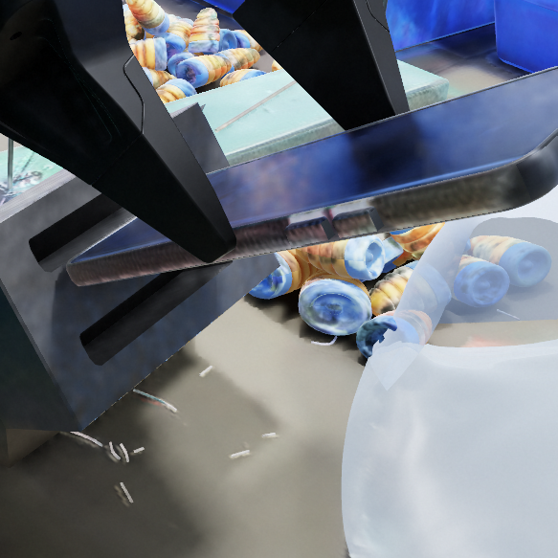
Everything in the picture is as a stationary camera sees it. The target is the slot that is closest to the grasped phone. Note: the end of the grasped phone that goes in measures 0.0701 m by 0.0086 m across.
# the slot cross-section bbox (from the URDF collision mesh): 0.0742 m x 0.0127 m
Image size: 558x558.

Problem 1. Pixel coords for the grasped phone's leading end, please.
[134, 230]

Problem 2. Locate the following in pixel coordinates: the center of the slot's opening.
[116, 206]

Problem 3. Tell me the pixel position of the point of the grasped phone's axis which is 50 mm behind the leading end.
[235, 204]

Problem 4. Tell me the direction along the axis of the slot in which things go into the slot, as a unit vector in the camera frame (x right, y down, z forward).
[-0.53, 0.17, 0.83]

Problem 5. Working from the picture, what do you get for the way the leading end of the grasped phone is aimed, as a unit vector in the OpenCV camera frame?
[-0.52, 0.16, 0.84]

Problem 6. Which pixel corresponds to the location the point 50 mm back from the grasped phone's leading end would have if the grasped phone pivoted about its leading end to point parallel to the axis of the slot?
[236, 202]

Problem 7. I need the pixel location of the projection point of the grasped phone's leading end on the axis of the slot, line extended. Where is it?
[117, 205]

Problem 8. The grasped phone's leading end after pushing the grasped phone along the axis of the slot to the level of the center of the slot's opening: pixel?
[133, 230]

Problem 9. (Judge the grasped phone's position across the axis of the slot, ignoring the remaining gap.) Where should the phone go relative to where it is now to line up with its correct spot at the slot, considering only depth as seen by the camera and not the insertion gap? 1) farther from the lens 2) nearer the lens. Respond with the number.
2

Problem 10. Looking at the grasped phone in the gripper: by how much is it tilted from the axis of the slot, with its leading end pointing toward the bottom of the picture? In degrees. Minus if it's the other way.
0

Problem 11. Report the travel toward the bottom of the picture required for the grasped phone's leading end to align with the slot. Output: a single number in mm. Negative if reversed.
-9

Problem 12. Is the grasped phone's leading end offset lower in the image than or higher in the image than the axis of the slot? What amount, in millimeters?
lower, 9 mm

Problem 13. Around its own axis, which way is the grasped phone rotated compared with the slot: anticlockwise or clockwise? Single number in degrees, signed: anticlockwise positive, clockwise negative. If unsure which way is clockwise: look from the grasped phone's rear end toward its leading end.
-1

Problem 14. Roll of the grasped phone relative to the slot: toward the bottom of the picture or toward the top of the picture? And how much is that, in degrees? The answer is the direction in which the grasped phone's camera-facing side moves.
up, 1 deg
